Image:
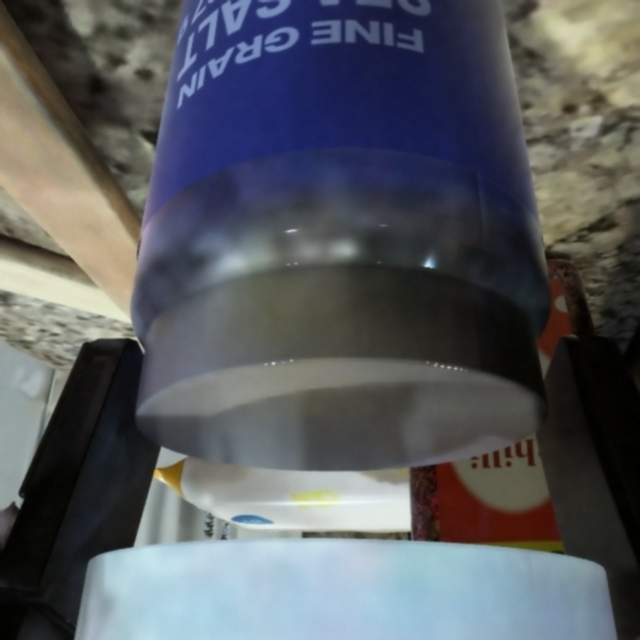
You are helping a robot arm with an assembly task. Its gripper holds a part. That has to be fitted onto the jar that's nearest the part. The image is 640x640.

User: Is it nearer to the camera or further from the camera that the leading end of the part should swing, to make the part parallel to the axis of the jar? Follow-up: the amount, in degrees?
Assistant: 3 degrees nearer
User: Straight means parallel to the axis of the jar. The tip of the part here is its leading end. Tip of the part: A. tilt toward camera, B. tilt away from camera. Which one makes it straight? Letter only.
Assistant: A
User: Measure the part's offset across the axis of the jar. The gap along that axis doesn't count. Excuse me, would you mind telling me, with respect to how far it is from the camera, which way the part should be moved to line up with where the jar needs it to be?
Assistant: Nearer the camera
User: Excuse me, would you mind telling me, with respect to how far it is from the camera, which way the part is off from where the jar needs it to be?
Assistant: Too far from the camera
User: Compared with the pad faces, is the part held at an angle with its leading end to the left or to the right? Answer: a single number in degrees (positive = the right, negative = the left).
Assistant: 0
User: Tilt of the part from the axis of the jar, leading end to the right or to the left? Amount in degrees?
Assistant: 1 degree right
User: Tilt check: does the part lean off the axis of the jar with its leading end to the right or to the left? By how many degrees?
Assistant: 1 degree right
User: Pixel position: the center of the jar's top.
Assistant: [339, 436]
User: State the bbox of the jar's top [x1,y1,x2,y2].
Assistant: [133, 363, 549, 473]
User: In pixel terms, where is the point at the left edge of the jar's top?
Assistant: [142, 437]
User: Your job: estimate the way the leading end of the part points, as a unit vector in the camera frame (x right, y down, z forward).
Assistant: [0.02, -0.87, 0.49]
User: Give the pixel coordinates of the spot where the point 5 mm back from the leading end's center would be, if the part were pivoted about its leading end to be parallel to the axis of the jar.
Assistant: [342, 612]
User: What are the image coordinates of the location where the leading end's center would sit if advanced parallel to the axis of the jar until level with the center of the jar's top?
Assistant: [339, 440]
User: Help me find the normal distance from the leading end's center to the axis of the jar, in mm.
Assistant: 2.9
